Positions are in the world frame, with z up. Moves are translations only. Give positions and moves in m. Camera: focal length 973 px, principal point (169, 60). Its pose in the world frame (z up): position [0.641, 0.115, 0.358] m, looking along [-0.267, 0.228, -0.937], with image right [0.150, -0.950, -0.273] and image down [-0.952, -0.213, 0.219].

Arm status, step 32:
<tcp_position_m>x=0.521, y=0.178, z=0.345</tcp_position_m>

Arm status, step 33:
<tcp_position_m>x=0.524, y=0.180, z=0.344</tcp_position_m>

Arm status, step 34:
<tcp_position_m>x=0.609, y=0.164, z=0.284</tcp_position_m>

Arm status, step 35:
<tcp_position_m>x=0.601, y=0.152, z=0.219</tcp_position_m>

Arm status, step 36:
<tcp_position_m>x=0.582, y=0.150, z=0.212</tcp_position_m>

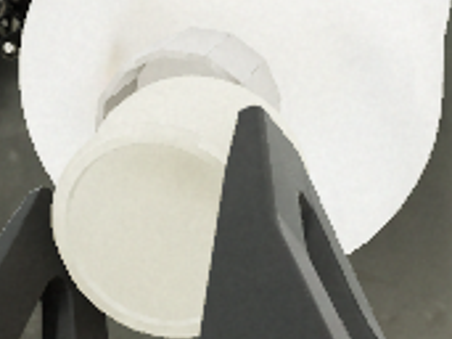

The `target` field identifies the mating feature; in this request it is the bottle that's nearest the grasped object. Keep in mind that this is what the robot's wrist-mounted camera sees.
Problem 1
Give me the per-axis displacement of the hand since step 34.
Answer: x=-0.027, y=-0.014, z=-0.072

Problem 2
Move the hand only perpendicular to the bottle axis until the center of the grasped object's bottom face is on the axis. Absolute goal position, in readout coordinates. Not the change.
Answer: x=0.588, y=0.157, z=0.212

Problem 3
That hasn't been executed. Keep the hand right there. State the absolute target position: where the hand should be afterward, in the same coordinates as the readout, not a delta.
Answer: x=0.582, y=0.150, z=0.212
